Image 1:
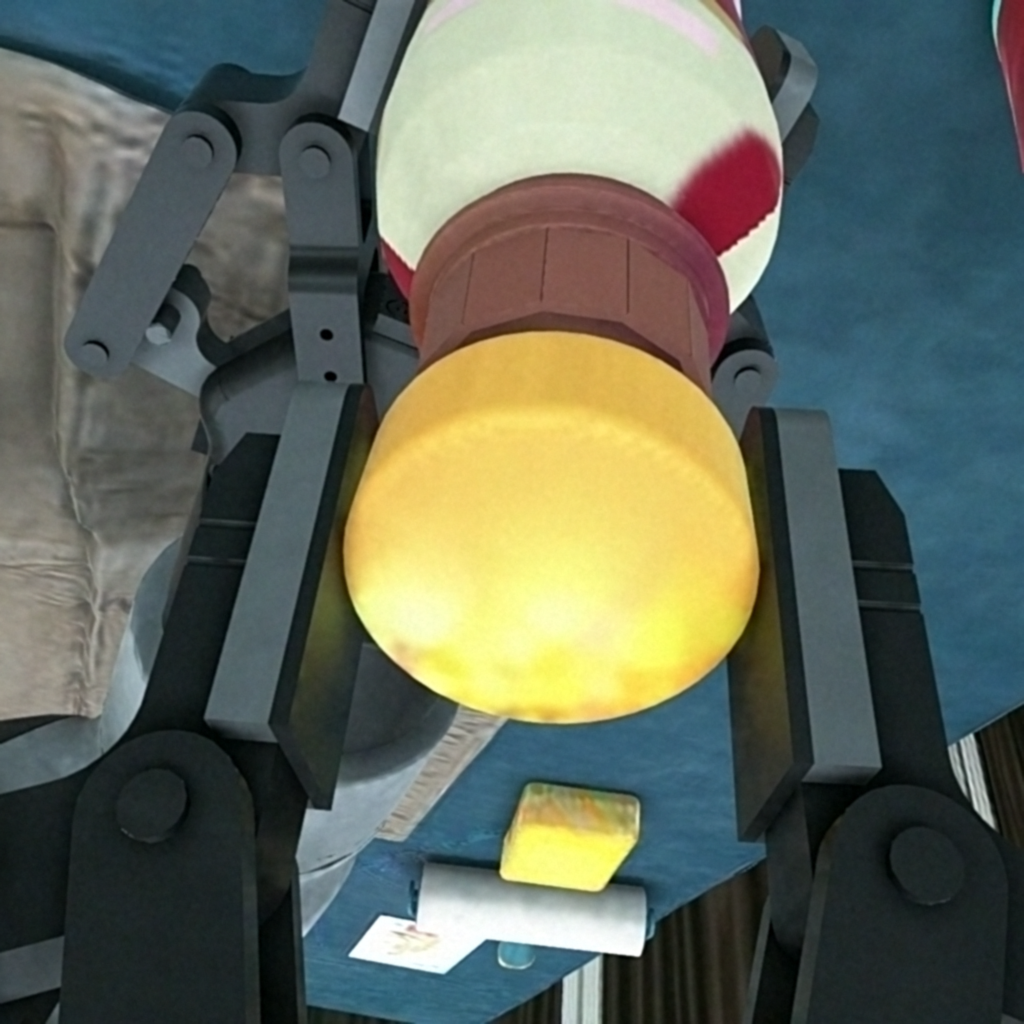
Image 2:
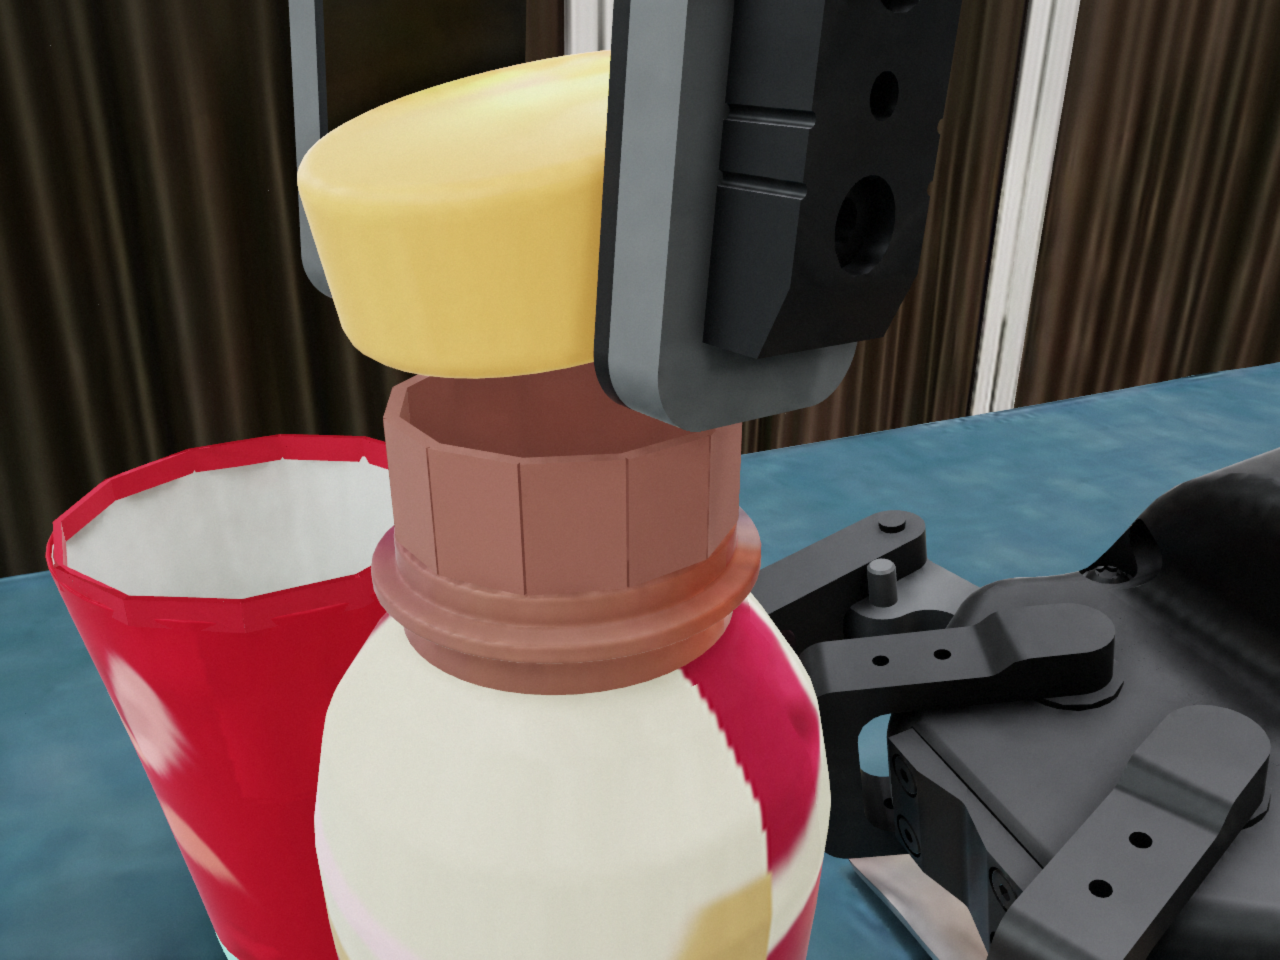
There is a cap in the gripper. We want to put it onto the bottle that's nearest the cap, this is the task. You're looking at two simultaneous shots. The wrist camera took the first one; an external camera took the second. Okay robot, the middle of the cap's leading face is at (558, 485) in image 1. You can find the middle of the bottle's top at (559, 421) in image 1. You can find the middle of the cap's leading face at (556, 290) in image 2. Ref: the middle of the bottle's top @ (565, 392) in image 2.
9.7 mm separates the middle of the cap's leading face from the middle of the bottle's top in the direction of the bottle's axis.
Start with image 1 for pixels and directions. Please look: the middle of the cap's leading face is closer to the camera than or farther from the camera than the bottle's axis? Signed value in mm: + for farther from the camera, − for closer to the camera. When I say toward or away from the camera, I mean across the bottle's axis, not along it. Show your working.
Image 1: leading end at (558, 485), bottle at (559, 421)
Image 2: leading end at (556, 290), bottle at (565, 392)
Let g be the gap along the axis, d the offset away from image 1's camera, and s the offset to the right in image 1
s ≈ 0.5 mm
In image 1 it looks 6.7 mm out along the axis: 0.72 g + 0.7 d = 6.7
In image 2 it looks -0.6 mm across the axis (right is positive): 0.79 d - 0.61 s = -0.6
Solving: g = 9.7 mm, d = -0.4 mm
Answer: -0.4
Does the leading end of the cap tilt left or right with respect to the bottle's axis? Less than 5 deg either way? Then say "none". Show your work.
Leading end at (558, 485)
10 mm back along its center line: (554, 547)
If it were straight, that would be at (552, 562)
The difference has a component of 0.9 px right
At about 10.24 px/mm, that's 0.9 / 10.24 = 0.1 mm
Its rear end leans asin(0.1 / 10) = 1° that way, so its leading end points left
Answer: none
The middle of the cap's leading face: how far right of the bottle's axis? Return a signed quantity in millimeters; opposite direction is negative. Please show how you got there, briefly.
Leading end at (558, 485), bottle at (559, 421)
Gap along the axis ≈ 9.7 mm
Pushed straight on, it lands at (564, 419)
Its miss has a component of 4.6 px right
Scale that way ≈ 9.0 px/mm
Offset = 4.6 / 9.0 = 0.5 mm
Answer: 0.5
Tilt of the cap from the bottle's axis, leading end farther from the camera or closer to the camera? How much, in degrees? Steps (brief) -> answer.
Leading end at (558, 485)
10 mm back along its center line: (554, 547)
If it were straight, that would be at (552, 562)
The difference has a component of 13.1 px closer to the camera
At about 6.06 px/mm, that's 13.1 / 6.06 = 2.2 mm
Its rear end leans asin(2.2 / 10) = 13° that way, so its leading end points farther from the camera
Answer: farther, 13 deg
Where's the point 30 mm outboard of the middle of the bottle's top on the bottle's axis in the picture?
(539, 654)
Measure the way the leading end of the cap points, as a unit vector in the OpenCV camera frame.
[0.08, -0.62, 0.78]
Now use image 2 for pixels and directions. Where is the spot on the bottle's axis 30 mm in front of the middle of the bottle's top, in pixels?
(557, 47)
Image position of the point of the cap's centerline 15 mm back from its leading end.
(519, 122)
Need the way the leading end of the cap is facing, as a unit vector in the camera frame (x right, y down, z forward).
[0.16, 0.83, 0.53]
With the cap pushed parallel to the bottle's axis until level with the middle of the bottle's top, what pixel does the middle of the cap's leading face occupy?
(558, 392)
